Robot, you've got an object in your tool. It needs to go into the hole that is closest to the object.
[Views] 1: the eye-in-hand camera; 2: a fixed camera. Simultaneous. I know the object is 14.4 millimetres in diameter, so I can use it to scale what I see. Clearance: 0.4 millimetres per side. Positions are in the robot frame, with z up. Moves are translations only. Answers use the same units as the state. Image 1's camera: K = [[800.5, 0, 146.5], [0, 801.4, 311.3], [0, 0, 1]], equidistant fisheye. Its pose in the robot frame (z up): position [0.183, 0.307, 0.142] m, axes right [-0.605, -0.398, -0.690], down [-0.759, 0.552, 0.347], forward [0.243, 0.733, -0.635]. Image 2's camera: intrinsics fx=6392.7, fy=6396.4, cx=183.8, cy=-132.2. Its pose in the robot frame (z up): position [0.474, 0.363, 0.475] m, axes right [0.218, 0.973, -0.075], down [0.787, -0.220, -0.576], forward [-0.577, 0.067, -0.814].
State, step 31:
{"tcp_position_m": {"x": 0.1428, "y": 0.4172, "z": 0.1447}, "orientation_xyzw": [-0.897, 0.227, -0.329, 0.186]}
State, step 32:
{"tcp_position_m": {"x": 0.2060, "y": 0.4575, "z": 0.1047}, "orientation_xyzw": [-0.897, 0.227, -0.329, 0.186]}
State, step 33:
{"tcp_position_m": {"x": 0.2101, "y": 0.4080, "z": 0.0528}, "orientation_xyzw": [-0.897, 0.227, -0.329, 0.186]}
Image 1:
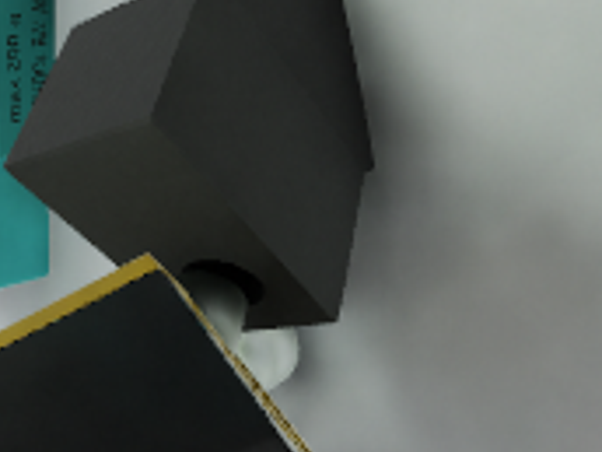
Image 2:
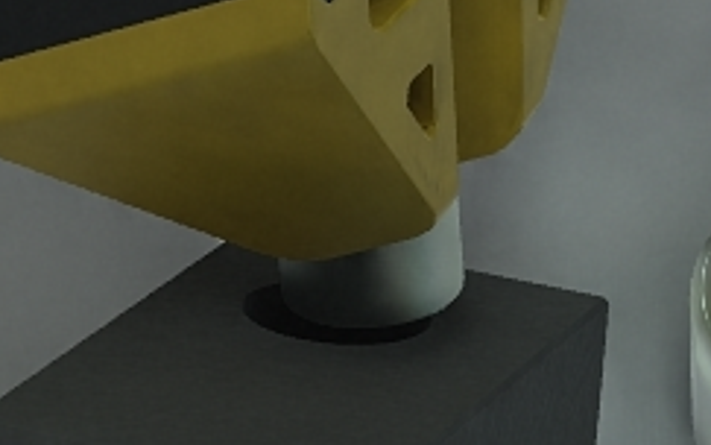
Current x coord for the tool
0.2101 m
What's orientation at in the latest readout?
[-0.897, 0.227, -0.329, 0.186]
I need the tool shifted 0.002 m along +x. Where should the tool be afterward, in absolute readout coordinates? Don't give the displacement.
{"x": 0.2121, "y": 0.4080, "z": 0.0528}
